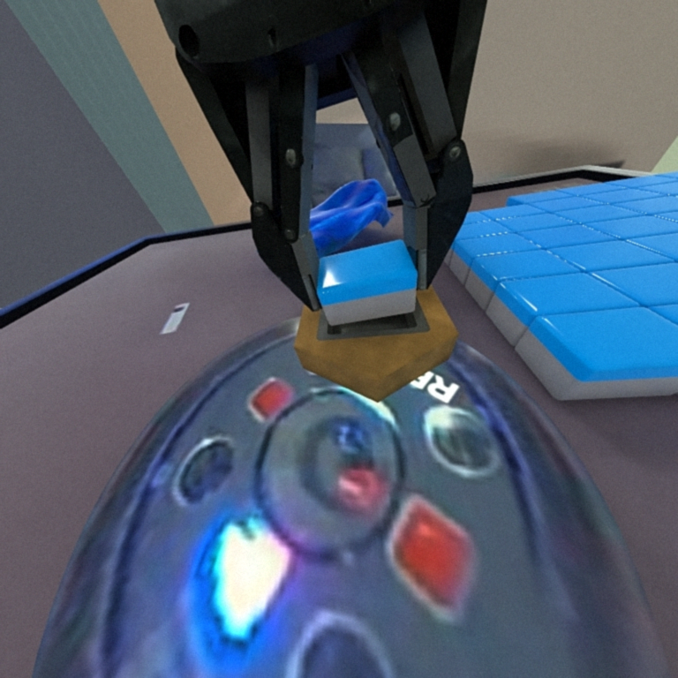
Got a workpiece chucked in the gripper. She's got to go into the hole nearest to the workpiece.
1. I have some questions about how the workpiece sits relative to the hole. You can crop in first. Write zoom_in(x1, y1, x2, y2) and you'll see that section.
zoom_in(290, 200, 460, 370)
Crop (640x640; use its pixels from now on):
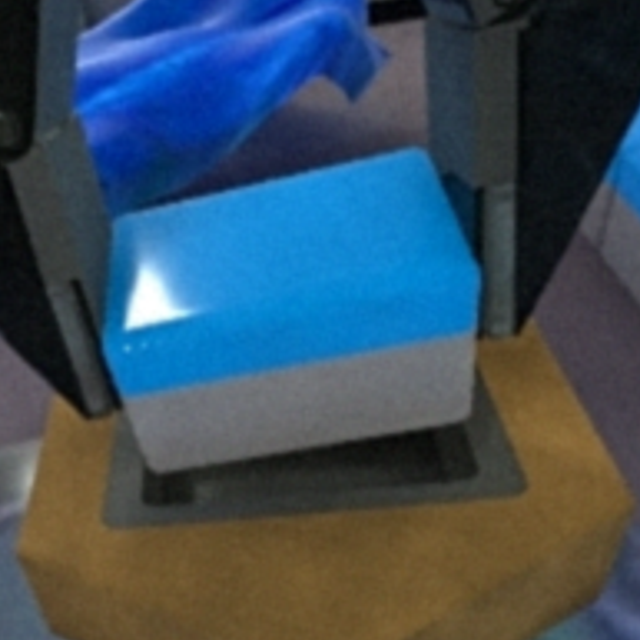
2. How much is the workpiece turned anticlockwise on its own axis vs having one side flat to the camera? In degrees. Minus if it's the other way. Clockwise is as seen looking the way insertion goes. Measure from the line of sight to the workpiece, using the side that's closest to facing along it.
0
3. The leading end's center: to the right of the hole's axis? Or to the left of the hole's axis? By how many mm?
0 mm
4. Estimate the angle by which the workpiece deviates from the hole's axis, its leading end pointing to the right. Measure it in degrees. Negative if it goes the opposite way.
5
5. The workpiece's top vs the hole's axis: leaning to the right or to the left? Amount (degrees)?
5° left
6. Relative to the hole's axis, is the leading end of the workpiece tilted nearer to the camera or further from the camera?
Further
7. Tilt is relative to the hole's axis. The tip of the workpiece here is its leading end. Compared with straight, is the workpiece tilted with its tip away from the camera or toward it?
It's tilted with its tip away from the camera.
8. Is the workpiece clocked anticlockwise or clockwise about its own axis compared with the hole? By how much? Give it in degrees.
1° anticlockwise
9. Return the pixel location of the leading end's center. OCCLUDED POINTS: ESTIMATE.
(294,377)
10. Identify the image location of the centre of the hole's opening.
(297,417)
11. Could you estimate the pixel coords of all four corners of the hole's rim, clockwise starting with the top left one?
(153,369), (431,339), (483,479), (139,508)
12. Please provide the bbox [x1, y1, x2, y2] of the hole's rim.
[139, 339, 483, 508]
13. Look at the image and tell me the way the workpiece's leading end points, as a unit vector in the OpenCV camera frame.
[0.23, 0.61, 0.76]
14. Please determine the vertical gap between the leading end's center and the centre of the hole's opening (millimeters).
9
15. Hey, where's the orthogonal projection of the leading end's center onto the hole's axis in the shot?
(295,377)
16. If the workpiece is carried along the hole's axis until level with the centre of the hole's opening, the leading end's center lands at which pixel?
(296,417)
